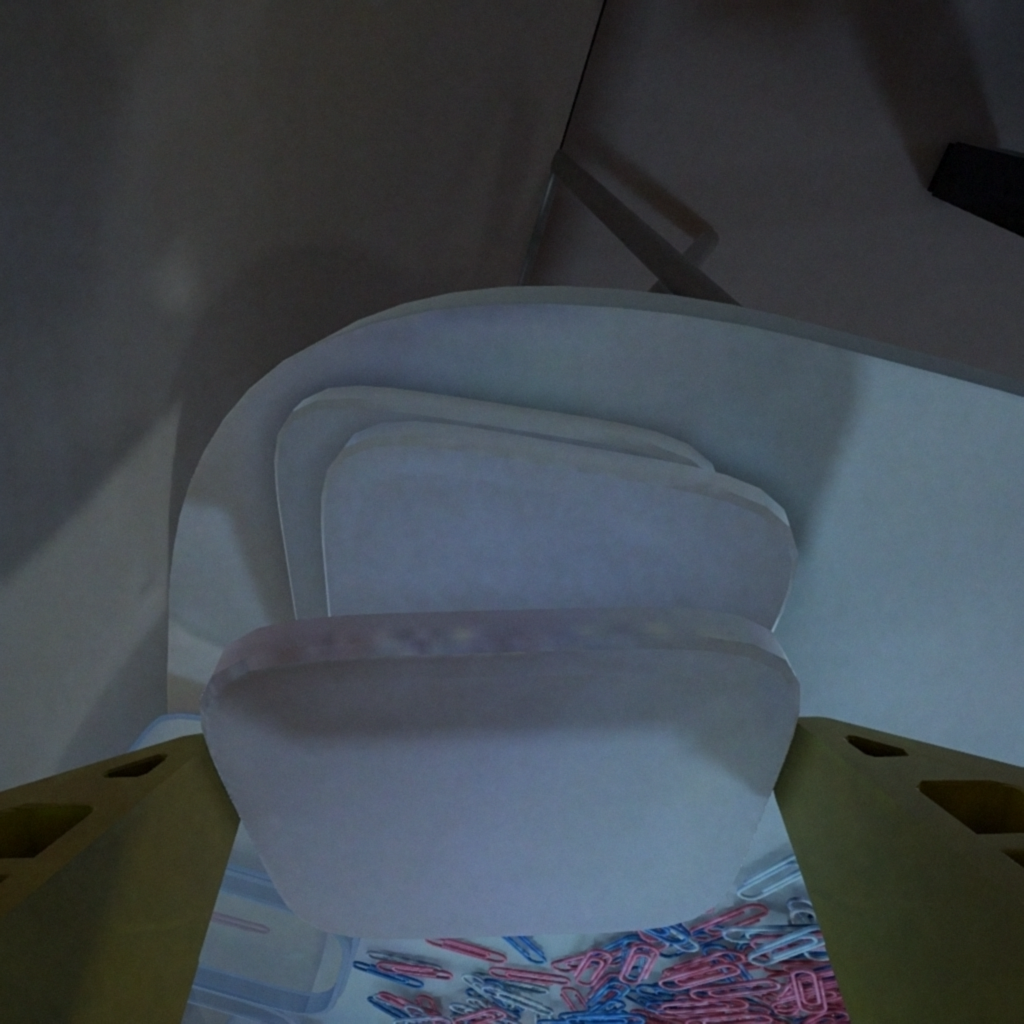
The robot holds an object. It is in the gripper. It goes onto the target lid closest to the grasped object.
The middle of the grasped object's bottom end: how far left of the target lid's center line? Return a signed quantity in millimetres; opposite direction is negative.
0

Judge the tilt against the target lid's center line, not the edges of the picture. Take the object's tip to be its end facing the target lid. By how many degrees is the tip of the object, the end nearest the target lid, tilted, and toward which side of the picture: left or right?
10° to the left

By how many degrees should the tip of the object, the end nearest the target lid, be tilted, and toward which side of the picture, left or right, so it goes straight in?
10° to the right

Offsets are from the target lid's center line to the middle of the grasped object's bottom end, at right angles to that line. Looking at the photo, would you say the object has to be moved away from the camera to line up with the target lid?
No

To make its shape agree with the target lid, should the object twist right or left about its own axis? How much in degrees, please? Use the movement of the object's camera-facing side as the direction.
7° right

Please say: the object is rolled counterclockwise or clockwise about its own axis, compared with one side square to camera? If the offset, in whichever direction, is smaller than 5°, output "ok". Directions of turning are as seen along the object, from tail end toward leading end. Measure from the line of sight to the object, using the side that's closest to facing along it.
ok

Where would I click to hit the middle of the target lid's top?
(532, 645)

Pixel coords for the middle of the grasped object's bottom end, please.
(505, 790)

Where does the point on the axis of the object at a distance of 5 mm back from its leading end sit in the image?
(505, 821)

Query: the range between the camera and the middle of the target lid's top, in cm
12.0 cm

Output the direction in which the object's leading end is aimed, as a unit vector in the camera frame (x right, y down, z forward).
[-0.02, -0.58, 0.81]

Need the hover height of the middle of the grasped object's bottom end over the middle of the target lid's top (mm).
25

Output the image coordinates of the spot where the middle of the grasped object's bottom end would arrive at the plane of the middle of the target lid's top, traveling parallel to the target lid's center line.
(526, 669)
